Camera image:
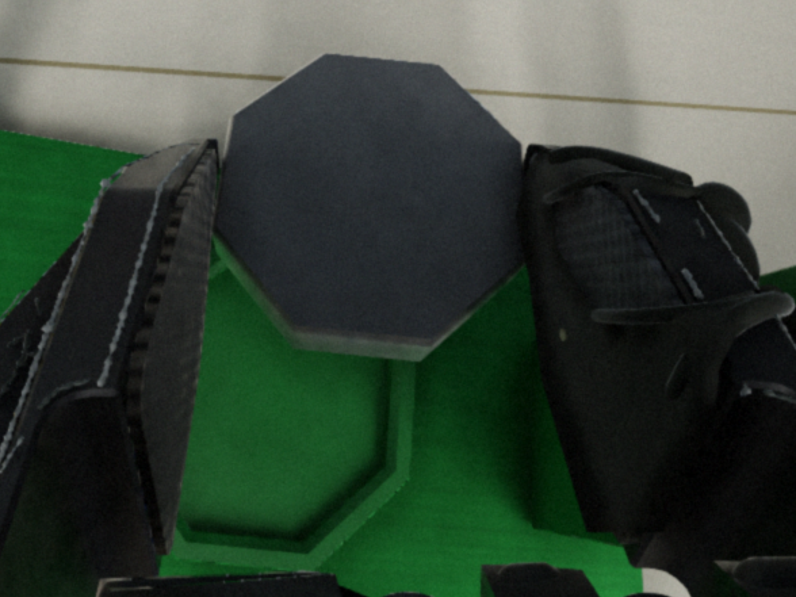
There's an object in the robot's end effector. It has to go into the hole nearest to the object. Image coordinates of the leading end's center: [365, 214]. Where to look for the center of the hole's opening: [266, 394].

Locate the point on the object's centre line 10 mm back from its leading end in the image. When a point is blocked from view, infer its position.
[372, 189]
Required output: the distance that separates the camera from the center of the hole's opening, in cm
13.7 cm
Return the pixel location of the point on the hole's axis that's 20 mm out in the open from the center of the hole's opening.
[285, 385]
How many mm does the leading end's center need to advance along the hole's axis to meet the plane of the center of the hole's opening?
Unclear from nearly end-on: roughly 22 to 37 mm. A look from the side would help.
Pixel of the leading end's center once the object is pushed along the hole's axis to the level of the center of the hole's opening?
[327, 257]
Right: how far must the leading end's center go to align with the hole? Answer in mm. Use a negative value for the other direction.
-11.1
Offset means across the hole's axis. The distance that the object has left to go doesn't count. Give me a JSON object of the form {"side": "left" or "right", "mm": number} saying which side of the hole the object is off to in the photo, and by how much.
{"side": "right", "mm": 11.1}
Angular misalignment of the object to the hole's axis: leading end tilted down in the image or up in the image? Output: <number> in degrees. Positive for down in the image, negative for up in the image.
4
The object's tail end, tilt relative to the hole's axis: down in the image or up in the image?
up
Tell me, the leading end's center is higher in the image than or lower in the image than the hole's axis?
higher
